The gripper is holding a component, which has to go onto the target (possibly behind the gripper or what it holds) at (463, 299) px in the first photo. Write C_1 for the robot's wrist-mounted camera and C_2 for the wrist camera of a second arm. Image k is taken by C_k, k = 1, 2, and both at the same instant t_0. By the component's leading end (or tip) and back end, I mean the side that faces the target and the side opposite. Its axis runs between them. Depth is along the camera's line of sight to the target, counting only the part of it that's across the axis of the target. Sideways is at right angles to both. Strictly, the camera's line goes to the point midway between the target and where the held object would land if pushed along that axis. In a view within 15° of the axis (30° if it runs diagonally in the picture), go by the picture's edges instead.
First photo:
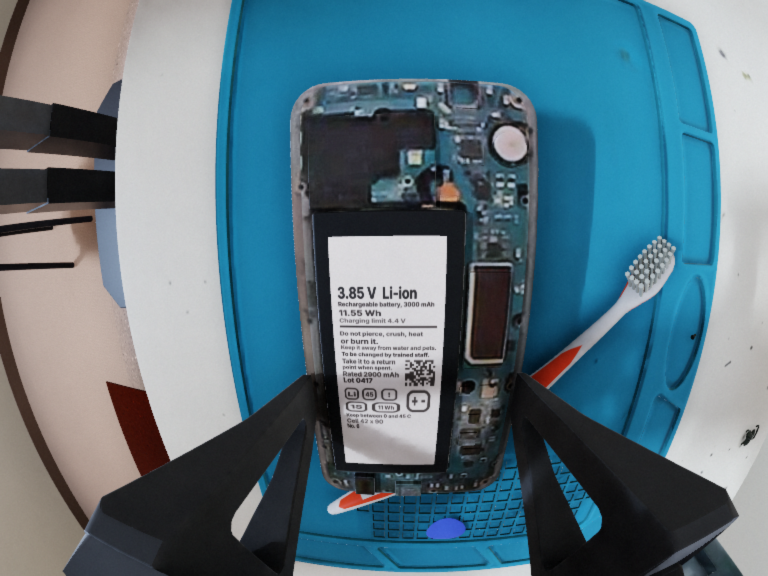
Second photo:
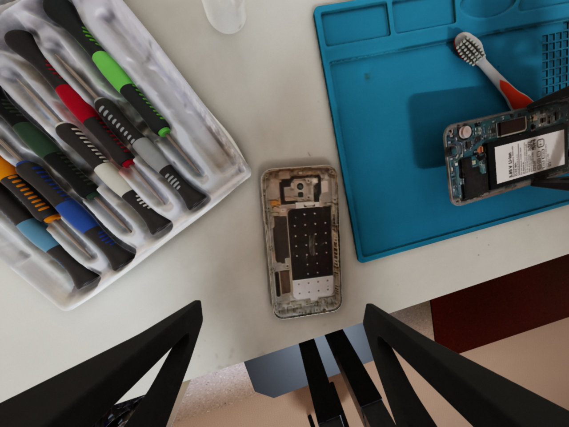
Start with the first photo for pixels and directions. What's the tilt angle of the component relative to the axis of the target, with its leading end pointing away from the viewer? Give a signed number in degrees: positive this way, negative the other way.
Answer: -3.4
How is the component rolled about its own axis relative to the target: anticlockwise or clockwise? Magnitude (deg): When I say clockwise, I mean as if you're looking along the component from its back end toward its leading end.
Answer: anticlockwise, 0.6°
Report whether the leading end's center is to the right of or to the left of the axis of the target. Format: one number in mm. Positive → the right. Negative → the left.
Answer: -18.1
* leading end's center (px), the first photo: [415, 328]
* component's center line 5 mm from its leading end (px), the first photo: [416, 334]
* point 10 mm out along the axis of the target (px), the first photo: [468, 306]
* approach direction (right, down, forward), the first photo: [0.07, -0.21, 0.98]
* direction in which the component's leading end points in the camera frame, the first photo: [0.06, -0.26, 0.96]
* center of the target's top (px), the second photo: [477, 137]
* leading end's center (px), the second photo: [512, 151]
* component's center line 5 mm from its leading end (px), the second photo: [520, 149]
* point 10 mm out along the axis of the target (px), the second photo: [489, 135]
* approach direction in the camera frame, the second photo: [-0.12, -0.14, 0.98]
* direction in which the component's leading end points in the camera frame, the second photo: [-0.18, -0.11, 0.98]
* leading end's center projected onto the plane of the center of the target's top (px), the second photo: [481, 155]
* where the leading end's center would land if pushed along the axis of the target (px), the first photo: [414, 306]
